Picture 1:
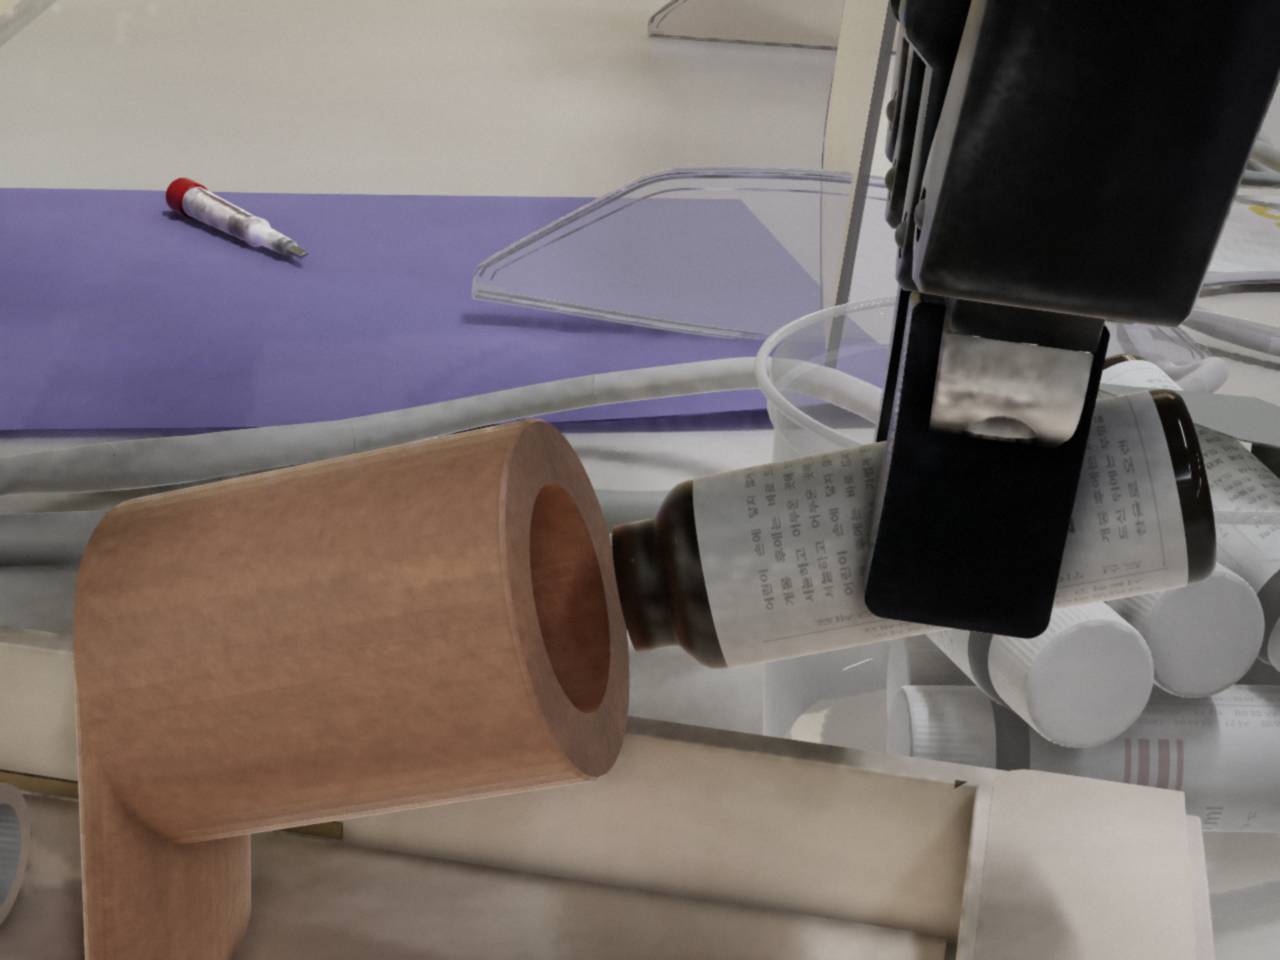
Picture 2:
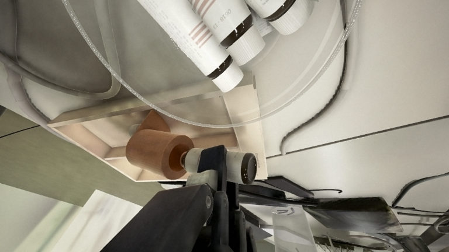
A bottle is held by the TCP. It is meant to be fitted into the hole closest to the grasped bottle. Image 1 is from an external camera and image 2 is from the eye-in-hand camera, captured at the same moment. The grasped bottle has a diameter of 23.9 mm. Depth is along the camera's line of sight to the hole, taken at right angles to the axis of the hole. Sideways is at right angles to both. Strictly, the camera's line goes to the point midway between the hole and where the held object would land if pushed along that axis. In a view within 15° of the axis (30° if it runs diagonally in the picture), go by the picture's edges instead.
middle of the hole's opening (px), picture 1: [571, 597]
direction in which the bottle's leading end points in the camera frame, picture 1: [-0.97, 0.19, 0.13]
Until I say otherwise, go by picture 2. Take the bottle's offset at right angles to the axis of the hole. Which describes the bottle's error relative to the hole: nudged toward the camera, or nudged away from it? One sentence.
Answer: It's nudged away from the camera.
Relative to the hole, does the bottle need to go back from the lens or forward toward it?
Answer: Forward toward the lens, 0.9 mm.
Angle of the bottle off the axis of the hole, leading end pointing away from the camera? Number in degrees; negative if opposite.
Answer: 6.2
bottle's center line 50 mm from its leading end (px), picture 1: [1030, 513]
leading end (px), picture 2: [186, 159]
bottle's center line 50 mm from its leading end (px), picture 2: [229, 165]
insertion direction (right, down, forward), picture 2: [-0.88, -0.10, 0.47]
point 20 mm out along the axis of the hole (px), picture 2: [195, 161]
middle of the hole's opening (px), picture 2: [180, 157]
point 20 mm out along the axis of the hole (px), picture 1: [724, 570]
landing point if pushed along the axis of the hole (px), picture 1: [569, 599]
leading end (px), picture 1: [627, 589]
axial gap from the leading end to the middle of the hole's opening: 7.6 mm
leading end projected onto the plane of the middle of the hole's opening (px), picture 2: [180, 157]
